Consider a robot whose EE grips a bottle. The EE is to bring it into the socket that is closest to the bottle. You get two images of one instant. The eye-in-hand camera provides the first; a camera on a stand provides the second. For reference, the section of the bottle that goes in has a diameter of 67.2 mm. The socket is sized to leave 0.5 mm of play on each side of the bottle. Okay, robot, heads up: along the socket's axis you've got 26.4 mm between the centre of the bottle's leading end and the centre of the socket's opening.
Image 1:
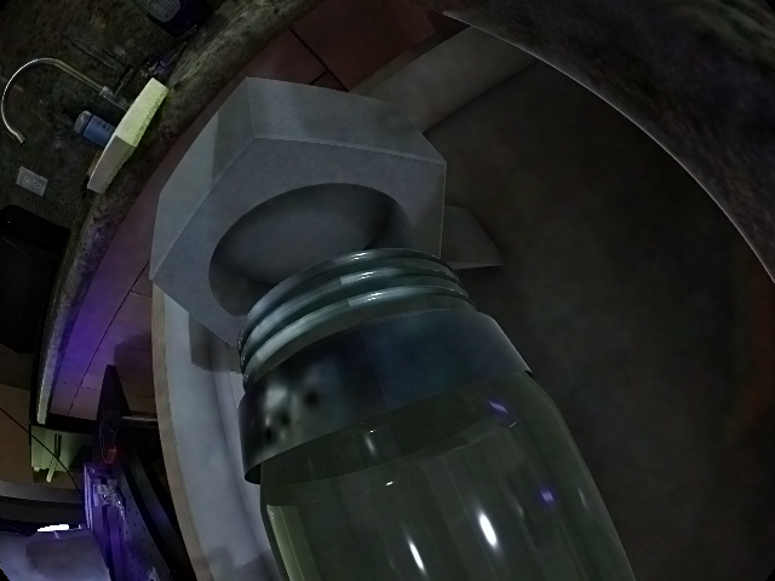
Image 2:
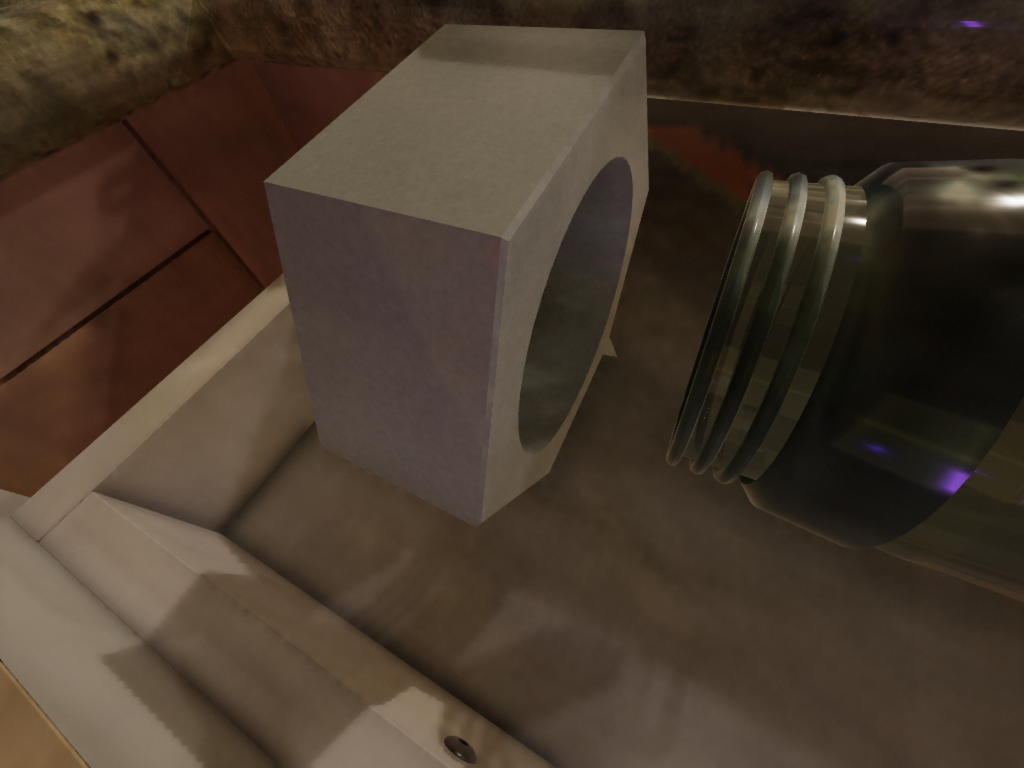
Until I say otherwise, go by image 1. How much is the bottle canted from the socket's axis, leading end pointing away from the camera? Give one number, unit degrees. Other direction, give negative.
4
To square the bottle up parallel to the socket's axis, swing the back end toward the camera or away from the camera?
away
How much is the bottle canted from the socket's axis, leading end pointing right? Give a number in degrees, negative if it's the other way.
1
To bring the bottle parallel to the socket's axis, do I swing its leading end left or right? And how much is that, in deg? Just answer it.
left, 1°
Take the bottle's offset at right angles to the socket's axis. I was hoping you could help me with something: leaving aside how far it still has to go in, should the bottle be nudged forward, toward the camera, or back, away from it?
back
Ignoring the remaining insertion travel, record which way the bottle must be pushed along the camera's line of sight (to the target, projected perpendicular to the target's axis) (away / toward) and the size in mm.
Away, 4.4 mm
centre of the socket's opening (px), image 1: (315, 270)
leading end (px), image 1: (353, 330)
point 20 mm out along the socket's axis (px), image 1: (333, 323)
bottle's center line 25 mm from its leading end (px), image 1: (385, 416)
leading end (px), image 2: (706, 329)
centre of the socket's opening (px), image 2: (583, 320)
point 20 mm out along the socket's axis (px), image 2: (668, 345)
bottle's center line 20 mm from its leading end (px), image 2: (812, 351)
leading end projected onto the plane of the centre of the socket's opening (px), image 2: (592, 298)
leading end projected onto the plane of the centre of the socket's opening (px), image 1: (326, 257)
